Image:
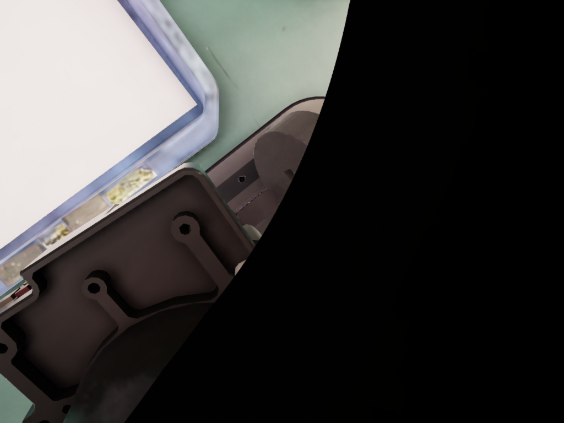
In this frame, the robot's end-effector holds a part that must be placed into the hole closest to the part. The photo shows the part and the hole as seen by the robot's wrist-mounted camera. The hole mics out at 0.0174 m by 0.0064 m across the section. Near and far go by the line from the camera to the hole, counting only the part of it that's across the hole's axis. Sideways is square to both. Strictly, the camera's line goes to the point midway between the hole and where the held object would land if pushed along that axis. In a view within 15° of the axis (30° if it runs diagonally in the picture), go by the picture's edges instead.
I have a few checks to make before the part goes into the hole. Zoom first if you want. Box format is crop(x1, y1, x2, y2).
crop(240, 150, 340, 250)
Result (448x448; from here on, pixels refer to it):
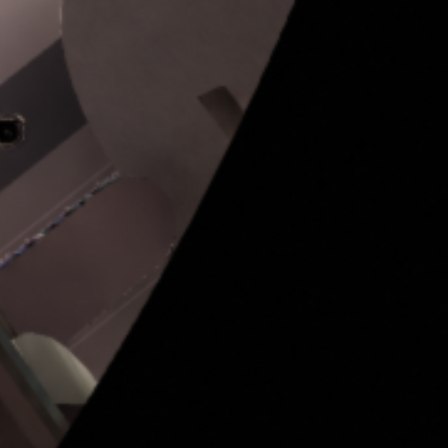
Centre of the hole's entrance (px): [253, 147]
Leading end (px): [165, 196]
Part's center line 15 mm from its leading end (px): [78, 268]
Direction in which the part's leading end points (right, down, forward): [0.70, -0.60, 0.39]
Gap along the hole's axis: 7 mm
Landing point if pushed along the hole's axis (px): [201, 162]
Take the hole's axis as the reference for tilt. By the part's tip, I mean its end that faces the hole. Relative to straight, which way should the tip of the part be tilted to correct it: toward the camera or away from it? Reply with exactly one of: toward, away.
away
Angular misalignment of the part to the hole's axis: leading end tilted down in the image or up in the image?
Down
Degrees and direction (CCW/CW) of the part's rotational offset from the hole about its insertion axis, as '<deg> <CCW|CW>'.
8.0 CW
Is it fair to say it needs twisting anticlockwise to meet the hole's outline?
Yes
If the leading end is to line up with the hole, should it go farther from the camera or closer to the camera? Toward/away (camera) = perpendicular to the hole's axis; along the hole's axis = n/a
Closer
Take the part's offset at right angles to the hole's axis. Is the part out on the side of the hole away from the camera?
Yes
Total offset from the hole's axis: 12 mm
